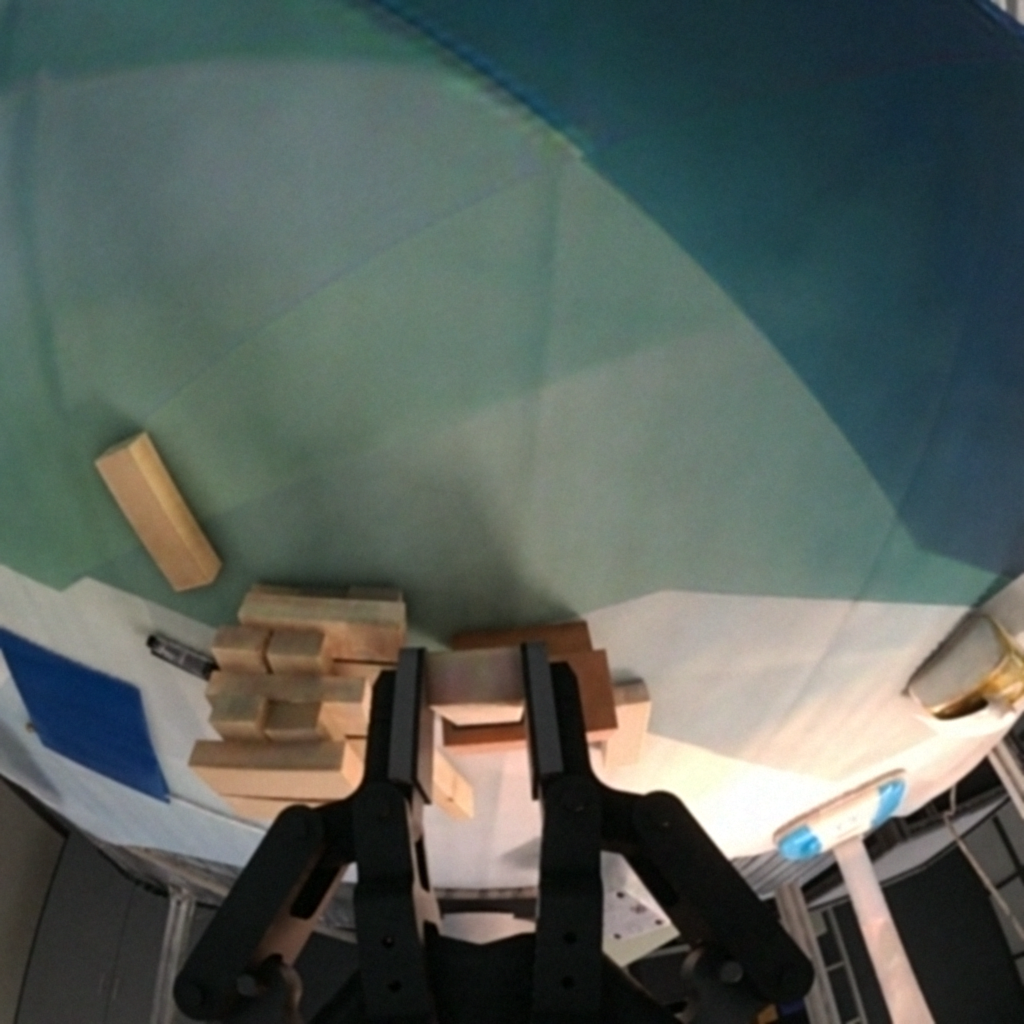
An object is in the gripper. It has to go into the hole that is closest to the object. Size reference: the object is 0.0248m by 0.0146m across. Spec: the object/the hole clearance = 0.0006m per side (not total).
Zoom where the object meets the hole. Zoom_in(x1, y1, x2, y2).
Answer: zoom_in(400, 590, 570, 760)
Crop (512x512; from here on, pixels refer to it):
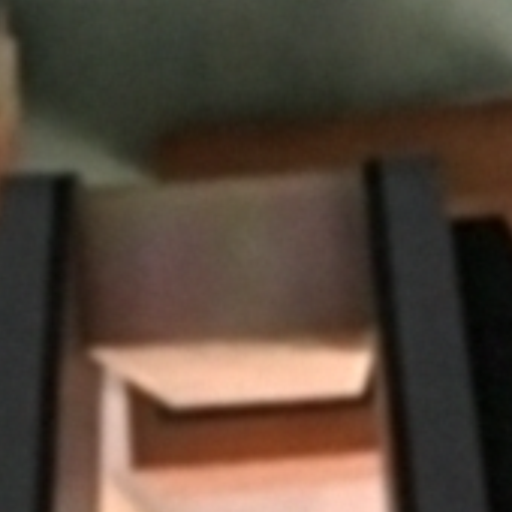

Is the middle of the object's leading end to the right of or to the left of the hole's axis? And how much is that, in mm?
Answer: 0.7 mm left

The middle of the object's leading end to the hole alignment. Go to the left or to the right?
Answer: Right

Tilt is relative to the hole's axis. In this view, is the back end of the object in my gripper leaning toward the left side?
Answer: No

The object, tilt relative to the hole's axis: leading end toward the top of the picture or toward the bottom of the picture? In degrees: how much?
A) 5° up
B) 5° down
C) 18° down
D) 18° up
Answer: A

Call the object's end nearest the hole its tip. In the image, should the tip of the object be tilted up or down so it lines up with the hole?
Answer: down

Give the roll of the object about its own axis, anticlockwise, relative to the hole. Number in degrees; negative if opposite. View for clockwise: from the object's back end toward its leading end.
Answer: -1

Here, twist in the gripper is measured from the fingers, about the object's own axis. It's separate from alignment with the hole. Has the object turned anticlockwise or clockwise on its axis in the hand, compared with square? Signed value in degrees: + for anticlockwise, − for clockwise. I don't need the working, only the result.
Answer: 1
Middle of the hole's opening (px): [268, 347]
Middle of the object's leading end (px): [261, 345]
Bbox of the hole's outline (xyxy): [166, 280, 373, 413]
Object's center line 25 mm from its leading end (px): [252, 324]
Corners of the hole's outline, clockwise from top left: [166, 298], [361, 280], [373, 396], [174, 413]
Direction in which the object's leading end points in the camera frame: [0.00, 0.44, 0.90]
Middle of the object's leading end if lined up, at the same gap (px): [267, 343]
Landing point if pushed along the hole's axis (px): [263, 349]
